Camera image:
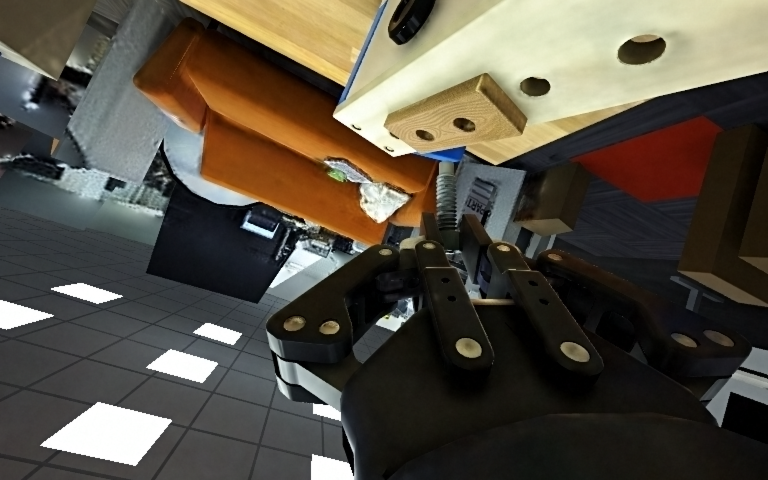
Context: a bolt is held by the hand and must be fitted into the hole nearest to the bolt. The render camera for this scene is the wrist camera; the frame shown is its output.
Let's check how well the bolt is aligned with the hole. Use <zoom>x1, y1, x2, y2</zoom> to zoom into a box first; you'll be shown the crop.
<zoom>380, 100, 520, 240</zoom>
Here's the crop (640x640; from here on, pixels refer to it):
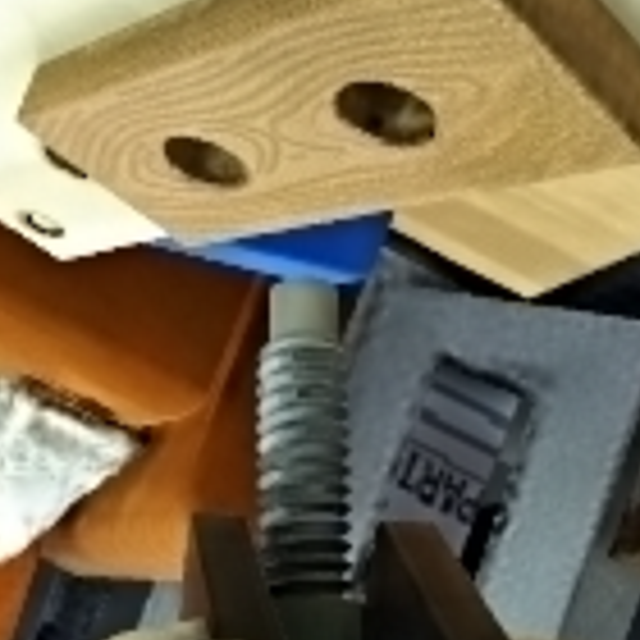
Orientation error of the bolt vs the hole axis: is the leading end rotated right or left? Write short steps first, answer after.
Leading end at (303, 288)
30 mm back along its center line: (304, 516)
If it were straight, that would be at (219, 504)
The difference has a component of 83.1 px right
At about 8.11 px/mm, that's 83.1 / 8.11 = 10.2 mm
Its tail end leans asin(10.2 / 30) = 20° that way, so its leading end points left
Answer: Left
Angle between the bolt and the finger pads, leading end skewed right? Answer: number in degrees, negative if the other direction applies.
0
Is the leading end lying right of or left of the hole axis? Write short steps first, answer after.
Leading end at (303, 288), hole at (384, 114)
Gap along the axis ≈ 25.1 mm
Pushed straight in, it lands at (370, 113)
Its miss has a component of 13.3 px left
Scale that way ≈ 7.82 px/mm
Offset = 13.3 / 7.82 = 1.7 mm
Answer: Left
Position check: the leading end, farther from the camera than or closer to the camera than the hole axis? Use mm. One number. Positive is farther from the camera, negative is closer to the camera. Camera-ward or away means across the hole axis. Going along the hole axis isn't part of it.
+0.7
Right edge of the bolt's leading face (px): (336, 289)
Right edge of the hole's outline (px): (434, 131)
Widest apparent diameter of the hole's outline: 103 px
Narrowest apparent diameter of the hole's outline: 56 px
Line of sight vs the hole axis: 60 deg
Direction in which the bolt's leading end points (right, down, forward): [0.03, -0.98, 0.18]
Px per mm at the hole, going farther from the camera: 4.3
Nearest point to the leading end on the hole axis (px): (316, 291)
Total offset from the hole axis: 1.8 mm
